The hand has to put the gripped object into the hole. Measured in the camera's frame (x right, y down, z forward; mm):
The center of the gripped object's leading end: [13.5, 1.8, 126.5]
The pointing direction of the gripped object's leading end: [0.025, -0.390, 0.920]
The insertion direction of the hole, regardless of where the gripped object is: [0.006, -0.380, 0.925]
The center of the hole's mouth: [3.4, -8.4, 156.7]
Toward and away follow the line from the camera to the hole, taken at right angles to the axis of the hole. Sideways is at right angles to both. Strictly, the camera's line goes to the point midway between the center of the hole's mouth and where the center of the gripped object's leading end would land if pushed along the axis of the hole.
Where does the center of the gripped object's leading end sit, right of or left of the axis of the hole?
right
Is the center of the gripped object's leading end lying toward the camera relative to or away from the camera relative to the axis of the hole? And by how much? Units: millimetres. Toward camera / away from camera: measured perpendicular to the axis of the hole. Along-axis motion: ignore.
toward, 0.5 mm
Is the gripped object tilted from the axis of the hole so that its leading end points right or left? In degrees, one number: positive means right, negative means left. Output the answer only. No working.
1.2
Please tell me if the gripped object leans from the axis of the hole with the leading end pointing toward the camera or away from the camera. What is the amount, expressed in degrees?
toward, 0.5°
